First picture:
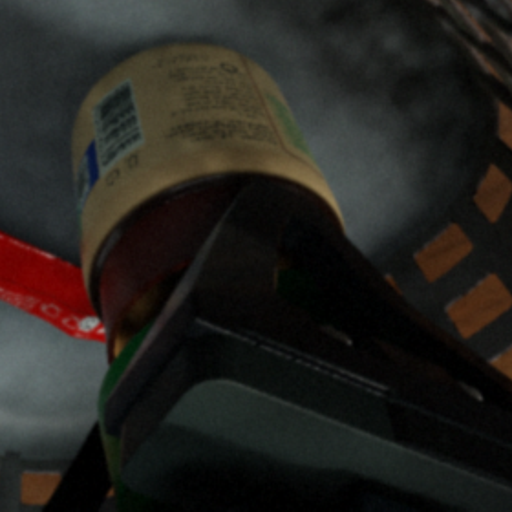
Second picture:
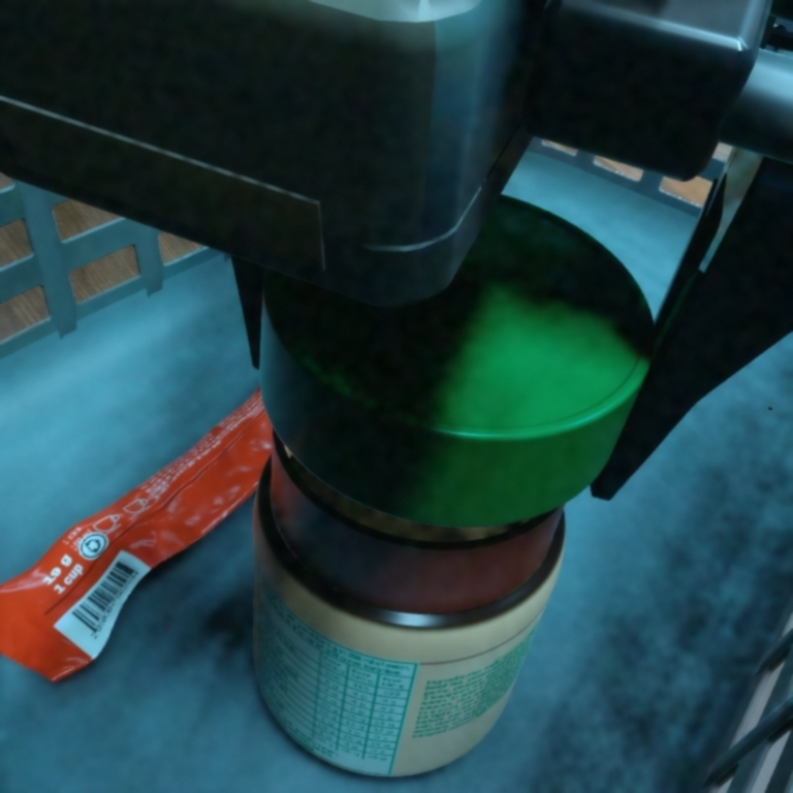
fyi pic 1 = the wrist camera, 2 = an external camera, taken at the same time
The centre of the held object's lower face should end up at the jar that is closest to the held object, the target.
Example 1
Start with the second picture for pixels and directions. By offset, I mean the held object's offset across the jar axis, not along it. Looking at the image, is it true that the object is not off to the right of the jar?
No
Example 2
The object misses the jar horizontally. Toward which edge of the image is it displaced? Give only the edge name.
right
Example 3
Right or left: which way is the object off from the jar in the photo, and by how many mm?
Right, 1.0 mm
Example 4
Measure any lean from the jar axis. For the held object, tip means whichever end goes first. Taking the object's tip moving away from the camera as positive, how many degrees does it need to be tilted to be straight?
-4°
